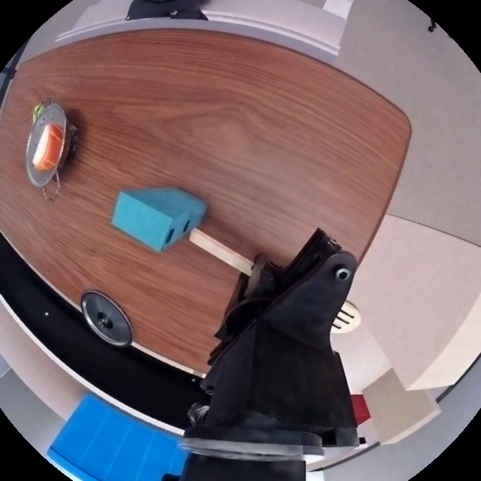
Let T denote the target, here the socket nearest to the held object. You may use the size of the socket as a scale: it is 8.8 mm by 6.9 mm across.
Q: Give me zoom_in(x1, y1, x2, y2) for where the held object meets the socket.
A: zoom_in(140, 190, 240, 290)
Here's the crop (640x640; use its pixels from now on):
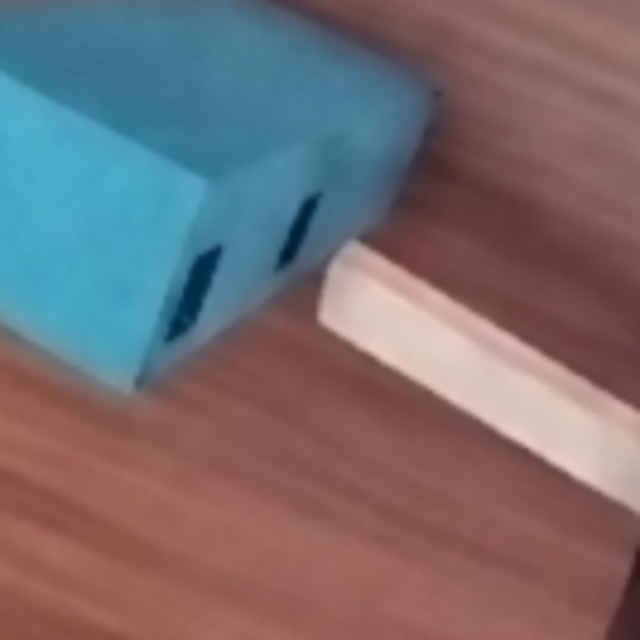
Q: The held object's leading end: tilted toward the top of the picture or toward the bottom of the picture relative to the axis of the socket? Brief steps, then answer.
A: Leading end at [328, 274]
30 mm back along its center line: [583, 427]
If it were straight, that would be at [593, 408]
The difference has a component of 21.9 px toward the bottom of the picture
At about 9.97 px/mm, that's 21.9 / 9.97 = 2.2 mm
Its rear end leans asin(2.2 / 30) = 4° that way, so its leading end points toward the top of the picture
Answer: up
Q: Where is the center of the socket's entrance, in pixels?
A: [298, 231]
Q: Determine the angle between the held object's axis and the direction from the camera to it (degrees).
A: 80
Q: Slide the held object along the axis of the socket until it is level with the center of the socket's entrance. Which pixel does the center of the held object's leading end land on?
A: [277, 248]
